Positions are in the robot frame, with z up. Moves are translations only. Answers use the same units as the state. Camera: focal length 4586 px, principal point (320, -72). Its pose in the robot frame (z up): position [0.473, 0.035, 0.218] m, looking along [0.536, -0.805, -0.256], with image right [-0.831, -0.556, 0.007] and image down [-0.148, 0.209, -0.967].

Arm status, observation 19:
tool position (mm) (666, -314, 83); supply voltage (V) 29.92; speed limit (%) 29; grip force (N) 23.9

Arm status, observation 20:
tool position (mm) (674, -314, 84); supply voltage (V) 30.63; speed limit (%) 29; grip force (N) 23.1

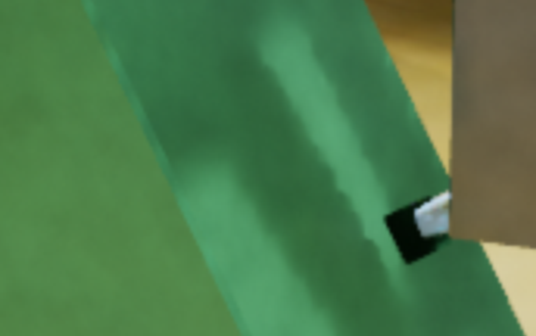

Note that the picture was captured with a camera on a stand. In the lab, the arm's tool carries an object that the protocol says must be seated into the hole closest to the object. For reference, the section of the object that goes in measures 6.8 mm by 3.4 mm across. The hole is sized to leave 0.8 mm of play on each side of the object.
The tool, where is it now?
(674, -314, 84)
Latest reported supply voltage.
30.63 V
